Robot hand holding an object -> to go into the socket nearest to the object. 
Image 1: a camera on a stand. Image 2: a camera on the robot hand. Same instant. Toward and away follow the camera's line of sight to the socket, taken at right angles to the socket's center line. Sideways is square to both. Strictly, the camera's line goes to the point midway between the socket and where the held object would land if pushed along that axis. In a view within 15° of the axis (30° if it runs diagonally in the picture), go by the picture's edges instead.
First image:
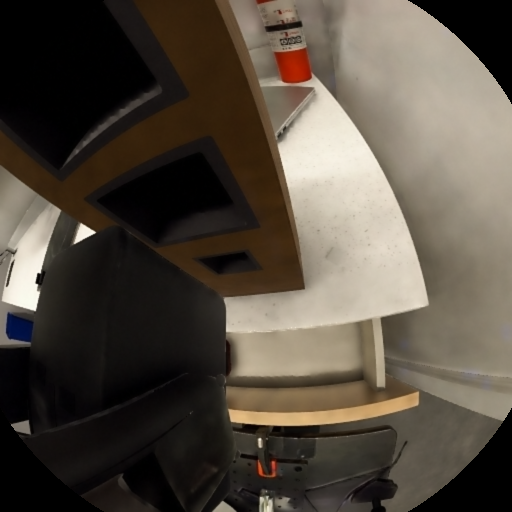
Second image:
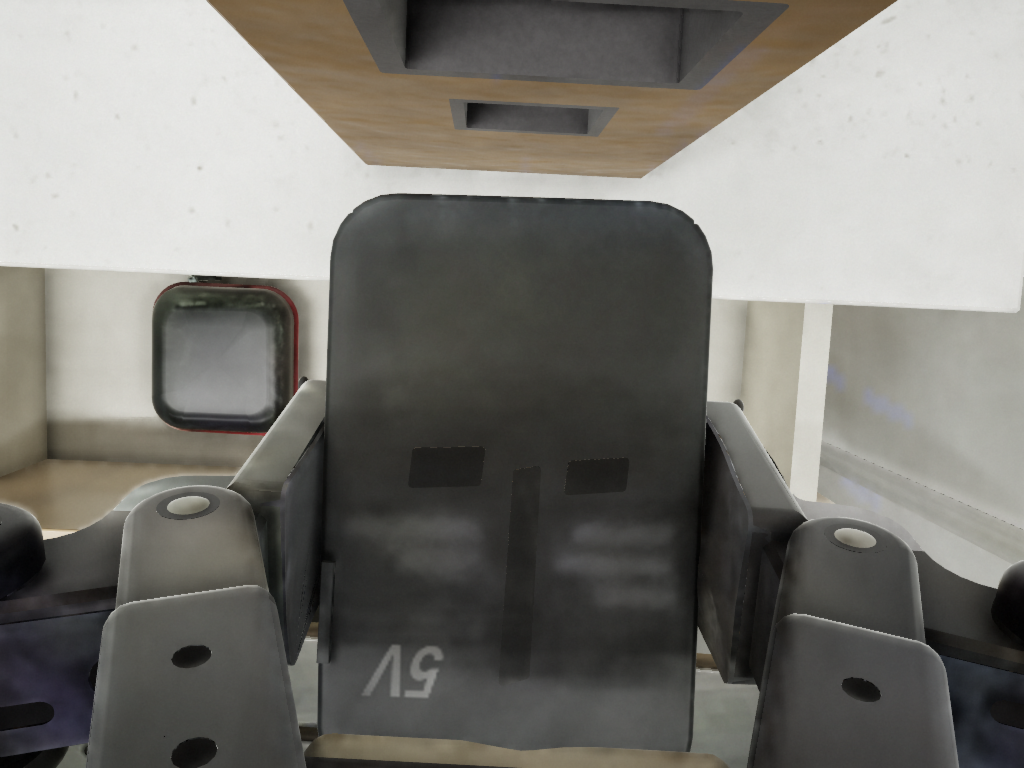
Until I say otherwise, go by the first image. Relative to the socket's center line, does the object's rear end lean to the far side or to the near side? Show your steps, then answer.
Leading end at (131, 271)
30 mm back along its center line: (117, 373)
If it were straight, that would be at (124, 373)
The difference has a component of 1.1 px to the near side
At about 0.68 px/mm, that's 1.1 / 0.68 = 1.6 mm
Its rear end leans asin(1.6 / 30) = 3° that way, so its leading end points to the far side
Final answer: near side
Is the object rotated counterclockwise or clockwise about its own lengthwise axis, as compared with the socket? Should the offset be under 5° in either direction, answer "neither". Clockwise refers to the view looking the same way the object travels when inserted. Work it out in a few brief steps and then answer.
Across its leading end, its midline runs from (77, 239) to (170, 292)
Matched to the socket, that would run from (78, 239) to (169, 292)
So it's rolled about 1° counterclockwise
Final answer: neither
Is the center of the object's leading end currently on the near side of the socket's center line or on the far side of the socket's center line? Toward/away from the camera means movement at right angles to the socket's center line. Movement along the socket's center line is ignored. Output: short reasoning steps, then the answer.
The first image: leading end at (131, 271), socket at (170, 211)
The second image: leading end at (524, 218), socket at (550, 44)
Let g be the gap along the axis, d the offset away from the first image's camera, and s the offset to the right in the first image
s ≈ -9.7 mm
In the first image it looks 19.8 mm out along the axis: 0.83 g + 0.56 d + 0.04 s = 19.8
In the second image it looks -2.6 mm across the axis (right is positive): -0.77 d + 0.64 s = -2.6
Solving: g = 27.5 mm, d = -4.7 mm
Final answer: near side
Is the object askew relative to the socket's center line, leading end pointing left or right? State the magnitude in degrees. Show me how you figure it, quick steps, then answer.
Leading end at (131, 271)
30 mm back along its center line: (117, 373)
If it were straight, that would be at (124, 373)
The difference has a component of 5.8 px left
At about 3.45 px/mm, that's 5.8 / 3.45 = 1.7 mm
Its rear end leans asin(1.7 / 30) = 3° that way, so its leading end points right
Final answer: right, 3°
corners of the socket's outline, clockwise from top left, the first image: (95, 200), (201, 150), (247, 225), (157, 243)
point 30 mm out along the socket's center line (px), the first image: (158, 288)
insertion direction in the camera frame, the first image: [-0.04, -0.92, 0.39]
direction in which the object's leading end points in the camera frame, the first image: [-0.02, -0.89, 0.46]
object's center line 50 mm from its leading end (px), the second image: (511, 558)
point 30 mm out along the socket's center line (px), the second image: (541, 240)
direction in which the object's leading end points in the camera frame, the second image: [0.04, -1.00, -0.03]
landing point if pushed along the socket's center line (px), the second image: (533, 23)
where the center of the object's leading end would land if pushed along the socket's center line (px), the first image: (148, 198)
